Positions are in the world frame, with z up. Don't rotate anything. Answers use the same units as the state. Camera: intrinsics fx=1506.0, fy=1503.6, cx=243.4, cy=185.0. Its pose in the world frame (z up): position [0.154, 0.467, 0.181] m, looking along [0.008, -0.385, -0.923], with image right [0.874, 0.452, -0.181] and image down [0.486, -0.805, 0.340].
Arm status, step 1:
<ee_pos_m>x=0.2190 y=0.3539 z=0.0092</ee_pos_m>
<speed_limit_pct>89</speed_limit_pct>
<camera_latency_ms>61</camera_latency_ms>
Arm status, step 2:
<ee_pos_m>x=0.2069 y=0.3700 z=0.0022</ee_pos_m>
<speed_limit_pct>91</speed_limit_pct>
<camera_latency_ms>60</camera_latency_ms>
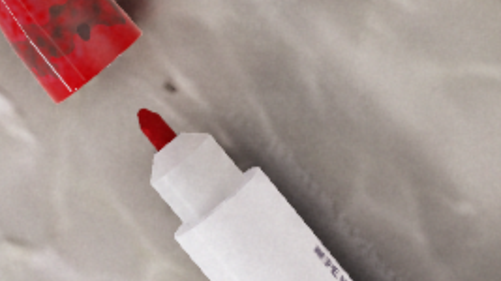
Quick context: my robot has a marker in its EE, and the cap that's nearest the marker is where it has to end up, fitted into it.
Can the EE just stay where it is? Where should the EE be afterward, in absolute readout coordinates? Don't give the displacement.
x=0.2069 y=0.3700 z=0.0022
